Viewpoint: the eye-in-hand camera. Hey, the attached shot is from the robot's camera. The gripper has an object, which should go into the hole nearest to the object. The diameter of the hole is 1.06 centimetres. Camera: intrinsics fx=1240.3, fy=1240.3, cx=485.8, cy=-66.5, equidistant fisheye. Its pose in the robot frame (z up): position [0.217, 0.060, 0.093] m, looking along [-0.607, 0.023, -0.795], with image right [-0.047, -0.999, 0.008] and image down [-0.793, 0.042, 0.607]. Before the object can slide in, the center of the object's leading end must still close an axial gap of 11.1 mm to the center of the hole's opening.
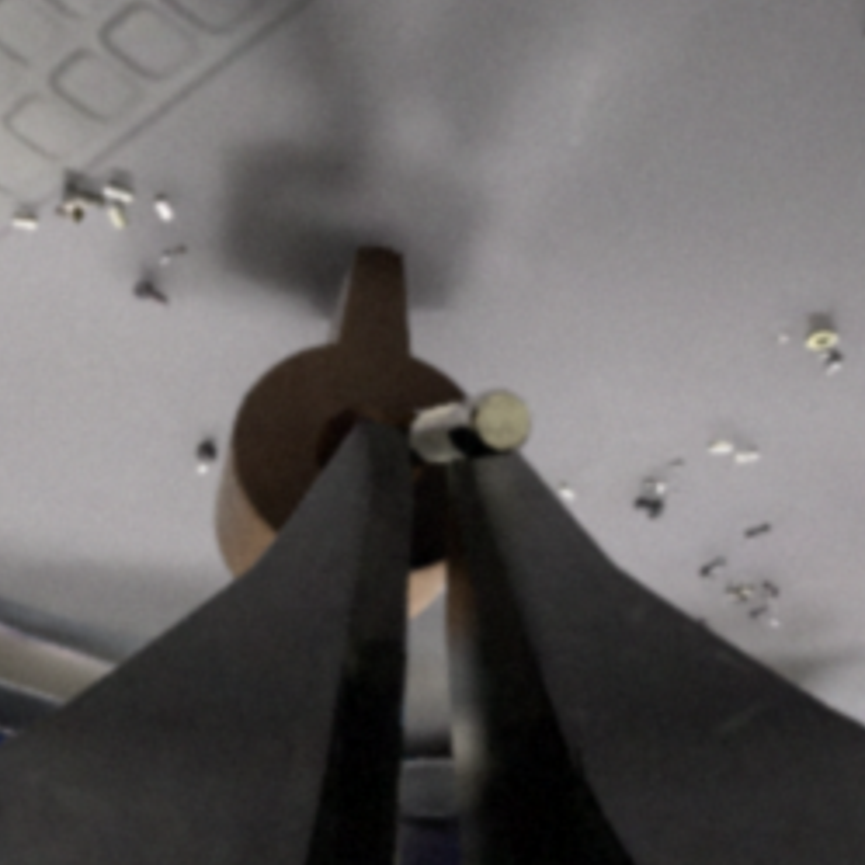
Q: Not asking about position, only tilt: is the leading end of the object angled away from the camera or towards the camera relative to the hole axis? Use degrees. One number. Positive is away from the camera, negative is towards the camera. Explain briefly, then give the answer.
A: Leading end at (416, 440)
10 mm back along its center line: (457, 431)
If it were straight, that would be at (444, 385)
The difference has a component of 31.0 px towards the camera
At about 9.81 px/mm, that's 31.0 / 9.81 = 3.2 mm
Its rear end leans asin(3.2 / 10) = 19° that way, so its leading end points away from the camera
Answer: 19

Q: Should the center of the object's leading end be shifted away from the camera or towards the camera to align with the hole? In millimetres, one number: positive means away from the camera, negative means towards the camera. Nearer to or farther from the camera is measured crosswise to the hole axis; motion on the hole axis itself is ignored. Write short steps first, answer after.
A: Leading end at (416, 440), hole at (368, 453)
Gap along the axis ≈ 11.1 mm
Pushed straight in, it lands at (389, 492)
Its miss has a component of 26.0 px towards the camera
Scale that way ≈ 8.66 px/mm
Offset = 26.0 / 8.66 = 3.0 mm
Answer: 3.0

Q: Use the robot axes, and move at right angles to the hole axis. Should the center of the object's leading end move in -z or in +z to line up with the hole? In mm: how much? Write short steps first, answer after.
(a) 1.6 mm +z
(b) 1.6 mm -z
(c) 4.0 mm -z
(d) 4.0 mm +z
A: Move right ≈ -3.5 mm, along [-0.30, -0.89, 0.34]
Move away from the camera ≈ 3.0 mm, along [-0.11, -0.32, -0.94]
z: -3.5 × 0.34 + 3.0 × -0.94 = -4.0 mm
Answer: c

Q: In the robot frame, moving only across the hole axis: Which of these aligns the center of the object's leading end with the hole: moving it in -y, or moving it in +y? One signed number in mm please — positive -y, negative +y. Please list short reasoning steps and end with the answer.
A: Move right ≈ -3.5 mm, along [-0.30, -0.89, 0.34]
Move away from the camera ≈ 3.0 mm, along [-0.11, -0.32, -0.94]
y: -3.5 × -0.89 + 3.0 × -0.32 = 2.2 mm
Answer: -2.2

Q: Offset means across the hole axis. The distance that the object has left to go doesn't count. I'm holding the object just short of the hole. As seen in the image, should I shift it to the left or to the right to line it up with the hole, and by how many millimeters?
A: To the left, 3.5 mm

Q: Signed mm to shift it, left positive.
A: 3.5 mm

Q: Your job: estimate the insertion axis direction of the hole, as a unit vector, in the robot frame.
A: [-0.95, 0.32, 0.00]

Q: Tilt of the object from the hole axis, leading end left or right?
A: left

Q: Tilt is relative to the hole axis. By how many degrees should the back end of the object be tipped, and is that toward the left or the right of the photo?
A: 15°, toward the left.

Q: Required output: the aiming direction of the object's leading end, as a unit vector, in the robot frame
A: [-0.82, 0.42, -0.39]

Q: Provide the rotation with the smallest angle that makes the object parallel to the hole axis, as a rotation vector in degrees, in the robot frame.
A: [7, 22, 8]

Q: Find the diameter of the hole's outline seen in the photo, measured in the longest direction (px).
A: 107

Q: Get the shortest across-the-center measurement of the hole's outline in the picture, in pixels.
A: 90

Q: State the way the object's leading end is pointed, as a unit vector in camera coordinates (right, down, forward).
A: [-0.39, 0.44, 0.81]
